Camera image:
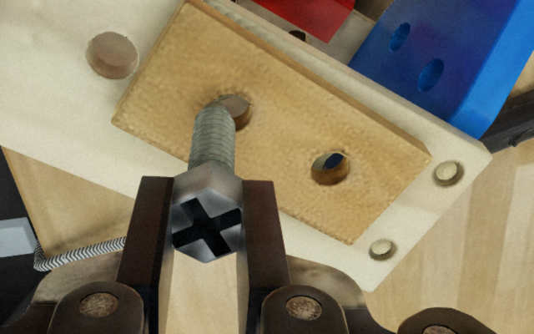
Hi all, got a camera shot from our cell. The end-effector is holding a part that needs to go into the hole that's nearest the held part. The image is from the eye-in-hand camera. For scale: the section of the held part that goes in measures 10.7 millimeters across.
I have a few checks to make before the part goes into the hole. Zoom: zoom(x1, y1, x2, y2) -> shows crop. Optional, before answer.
zoom(130, 30, 300, 200)
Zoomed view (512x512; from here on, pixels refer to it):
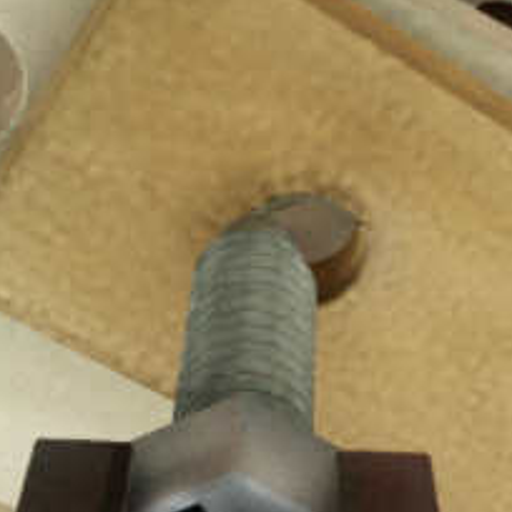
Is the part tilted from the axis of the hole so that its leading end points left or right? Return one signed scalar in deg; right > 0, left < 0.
3
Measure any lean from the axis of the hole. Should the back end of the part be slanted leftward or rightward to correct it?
It should be slanted rightward.
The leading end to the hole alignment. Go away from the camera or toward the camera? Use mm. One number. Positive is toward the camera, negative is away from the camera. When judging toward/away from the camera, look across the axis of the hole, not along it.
-2.3
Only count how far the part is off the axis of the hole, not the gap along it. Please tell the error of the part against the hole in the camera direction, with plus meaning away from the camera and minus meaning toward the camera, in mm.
-2.3 mm
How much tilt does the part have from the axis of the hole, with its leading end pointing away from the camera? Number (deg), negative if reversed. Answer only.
0
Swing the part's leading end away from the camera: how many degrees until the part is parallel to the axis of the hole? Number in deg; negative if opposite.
0
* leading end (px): (257, 246)
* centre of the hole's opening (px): (301, 253)
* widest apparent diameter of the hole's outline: 129 px
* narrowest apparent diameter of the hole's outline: 115 px
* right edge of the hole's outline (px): (366, 249)
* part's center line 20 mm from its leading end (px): (248, 358)
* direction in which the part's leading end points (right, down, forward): [-0.04, -0.54, 0.84]
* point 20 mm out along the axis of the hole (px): (311, 363)
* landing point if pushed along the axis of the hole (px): (257, 233)
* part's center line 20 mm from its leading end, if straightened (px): (262, 358)
